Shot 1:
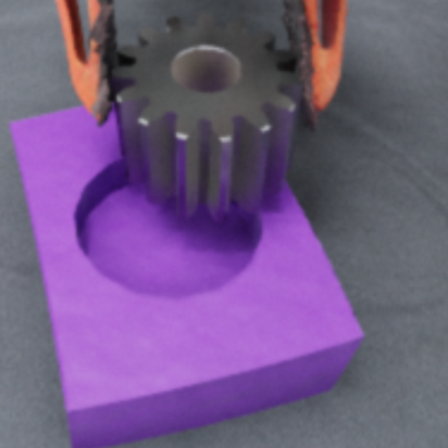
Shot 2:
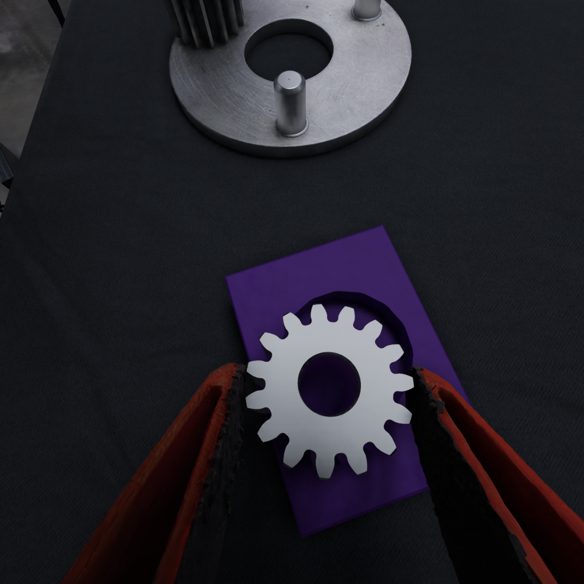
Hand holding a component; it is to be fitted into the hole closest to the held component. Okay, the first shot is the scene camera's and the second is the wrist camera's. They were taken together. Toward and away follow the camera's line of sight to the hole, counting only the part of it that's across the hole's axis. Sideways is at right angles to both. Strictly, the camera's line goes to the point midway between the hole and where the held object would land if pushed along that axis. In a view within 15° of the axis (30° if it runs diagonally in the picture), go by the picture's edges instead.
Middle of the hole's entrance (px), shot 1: [168, 216]
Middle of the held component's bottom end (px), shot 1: [206, 152]
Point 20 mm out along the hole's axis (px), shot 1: [170, 154]
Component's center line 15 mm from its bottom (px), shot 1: [206, 105]
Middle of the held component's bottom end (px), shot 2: [321, 393]
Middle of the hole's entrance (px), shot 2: [346, 352]
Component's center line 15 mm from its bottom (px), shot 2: [325, 388]
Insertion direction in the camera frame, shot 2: [0.04, 0.33, 0.94]
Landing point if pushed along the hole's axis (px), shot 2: [320, 394]
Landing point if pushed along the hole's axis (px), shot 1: [205, 174]
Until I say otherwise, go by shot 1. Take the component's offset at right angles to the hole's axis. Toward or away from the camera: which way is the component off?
Away from the camera
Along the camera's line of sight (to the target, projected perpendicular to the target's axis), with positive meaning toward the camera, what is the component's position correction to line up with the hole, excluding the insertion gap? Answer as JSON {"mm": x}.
{"mm": 14.4}
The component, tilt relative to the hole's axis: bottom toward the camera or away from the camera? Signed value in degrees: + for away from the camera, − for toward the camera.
+3
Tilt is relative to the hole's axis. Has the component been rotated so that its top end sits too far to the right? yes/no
no
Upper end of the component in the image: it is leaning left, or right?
left
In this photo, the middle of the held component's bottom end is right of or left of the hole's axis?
Right
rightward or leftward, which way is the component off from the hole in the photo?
rightward
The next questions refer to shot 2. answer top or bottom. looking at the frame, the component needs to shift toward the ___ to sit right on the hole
top
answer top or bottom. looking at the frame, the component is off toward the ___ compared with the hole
bottom
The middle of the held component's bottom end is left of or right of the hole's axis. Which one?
Left
